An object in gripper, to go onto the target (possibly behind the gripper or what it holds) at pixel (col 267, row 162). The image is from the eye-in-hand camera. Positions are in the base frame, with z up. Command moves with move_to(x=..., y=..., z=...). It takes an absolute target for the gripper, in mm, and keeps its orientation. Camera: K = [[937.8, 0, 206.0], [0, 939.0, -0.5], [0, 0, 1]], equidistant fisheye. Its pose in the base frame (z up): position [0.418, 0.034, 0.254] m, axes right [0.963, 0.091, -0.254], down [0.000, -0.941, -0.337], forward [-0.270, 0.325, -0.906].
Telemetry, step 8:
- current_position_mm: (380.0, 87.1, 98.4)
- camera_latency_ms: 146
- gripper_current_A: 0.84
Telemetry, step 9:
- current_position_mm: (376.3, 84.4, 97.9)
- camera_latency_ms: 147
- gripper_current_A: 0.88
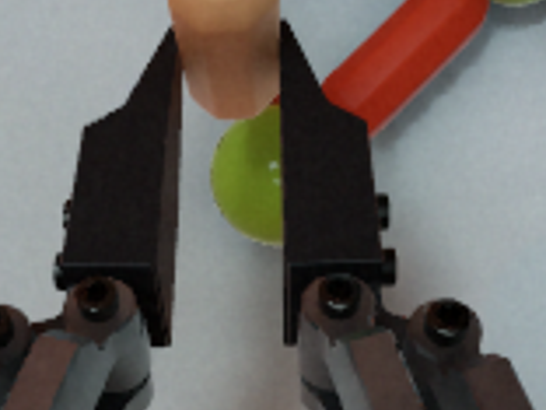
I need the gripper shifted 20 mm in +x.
move_to(x=396.3, y=84.4, z=97.9)
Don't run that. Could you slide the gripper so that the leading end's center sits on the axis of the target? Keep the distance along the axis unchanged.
move_to(x=382.2, y=78.7, z=97.9)
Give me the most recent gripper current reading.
0.88 A
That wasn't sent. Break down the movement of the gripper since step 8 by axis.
(-3.7, -2.7, -0.5)
